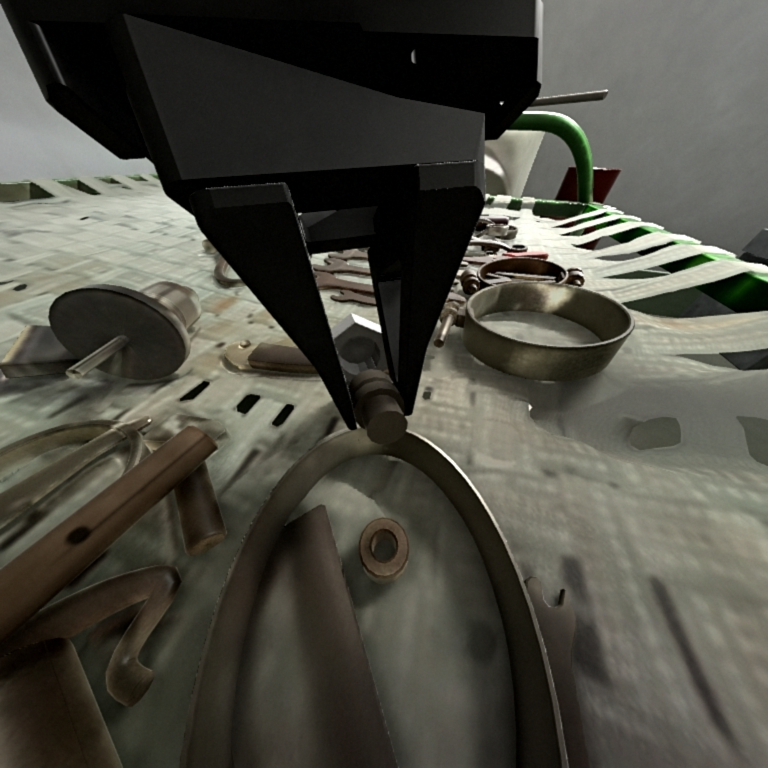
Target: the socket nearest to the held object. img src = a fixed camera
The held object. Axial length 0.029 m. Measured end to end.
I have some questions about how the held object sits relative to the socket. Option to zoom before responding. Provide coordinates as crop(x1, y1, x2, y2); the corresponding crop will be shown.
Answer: crop(260, 290, 430, 460)
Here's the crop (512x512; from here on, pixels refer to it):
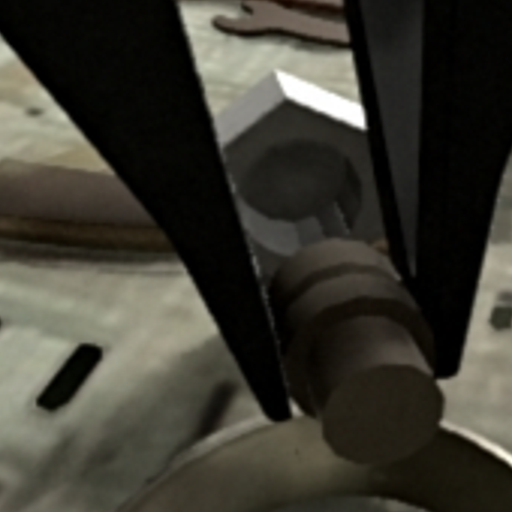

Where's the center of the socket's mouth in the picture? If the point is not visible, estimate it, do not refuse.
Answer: (301, 199)

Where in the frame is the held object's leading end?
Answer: (334, 300)

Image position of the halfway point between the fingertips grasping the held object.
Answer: (358, 383)

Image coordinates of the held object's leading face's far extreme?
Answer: (353, 353)

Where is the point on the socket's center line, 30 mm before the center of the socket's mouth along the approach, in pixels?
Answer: (327, 269)

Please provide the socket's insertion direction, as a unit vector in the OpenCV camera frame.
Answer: [-0.23, -0.47, 0.85]

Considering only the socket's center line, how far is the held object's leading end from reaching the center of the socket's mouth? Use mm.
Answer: 32.7 mm

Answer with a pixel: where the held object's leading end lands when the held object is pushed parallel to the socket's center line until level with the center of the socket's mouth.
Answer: (304, 219)

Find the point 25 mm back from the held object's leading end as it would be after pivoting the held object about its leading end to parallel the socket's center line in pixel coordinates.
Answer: (368, 397)

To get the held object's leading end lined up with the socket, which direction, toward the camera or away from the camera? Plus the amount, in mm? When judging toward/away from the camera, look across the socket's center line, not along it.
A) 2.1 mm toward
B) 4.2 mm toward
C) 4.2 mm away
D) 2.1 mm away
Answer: B

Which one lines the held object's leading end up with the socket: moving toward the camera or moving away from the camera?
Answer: toward
